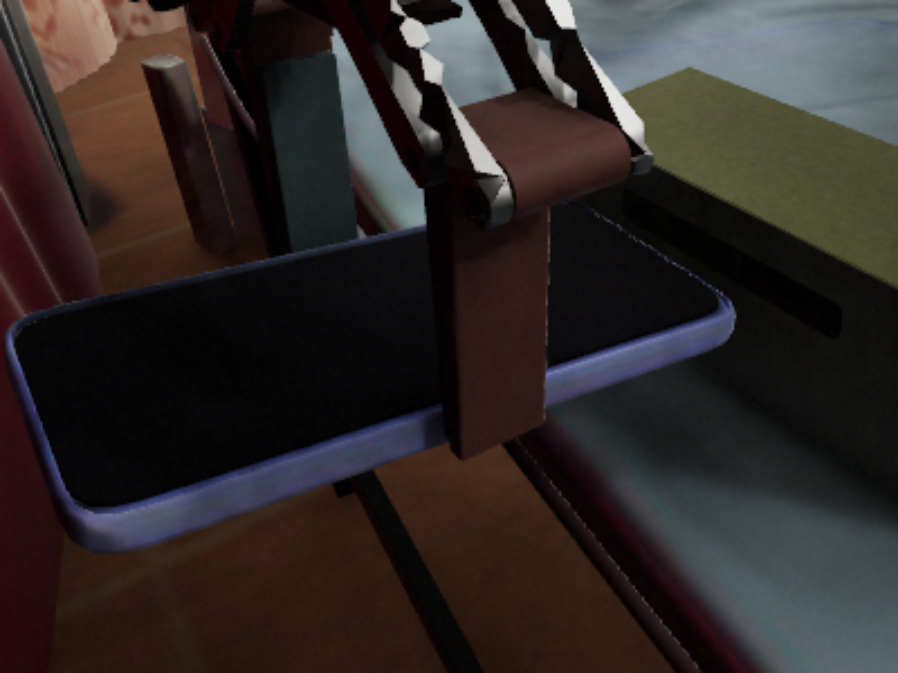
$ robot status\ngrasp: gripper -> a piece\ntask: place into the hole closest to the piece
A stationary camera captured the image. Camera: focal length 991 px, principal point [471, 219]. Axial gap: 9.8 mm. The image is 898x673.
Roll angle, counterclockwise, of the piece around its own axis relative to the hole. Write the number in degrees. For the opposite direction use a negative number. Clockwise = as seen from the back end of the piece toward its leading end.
-1

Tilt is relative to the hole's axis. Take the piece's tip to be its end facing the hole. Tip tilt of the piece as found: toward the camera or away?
As found, the tip is tilted 7° away from the camera.

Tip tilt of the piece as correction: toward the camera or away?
As correction, the tip should be tilted 7° toward the camera.

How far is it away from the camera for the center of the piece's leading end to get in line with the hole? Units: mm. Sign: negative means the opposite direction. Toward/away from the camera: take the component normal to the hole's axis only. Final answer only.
-15.3

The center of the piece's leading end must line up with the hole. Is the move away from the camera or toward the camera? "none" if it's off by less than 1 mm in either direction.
toward

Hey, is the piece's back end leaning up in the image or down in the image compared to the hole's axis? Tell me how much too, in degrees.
up, 8 degrees

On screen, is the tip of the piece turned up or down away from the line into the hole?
down
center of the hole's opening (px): [719, 256]
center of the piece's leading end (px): [649, 257]
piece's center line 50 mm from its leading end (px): [500, 298]
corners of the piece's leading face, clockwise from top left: [579, 198], [738, 299], [732, 328], [576, 223]
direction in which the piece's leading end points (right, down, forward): [0.85, -0.19, 0.50]
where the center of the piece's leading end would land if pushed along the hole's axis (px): [675, 244]
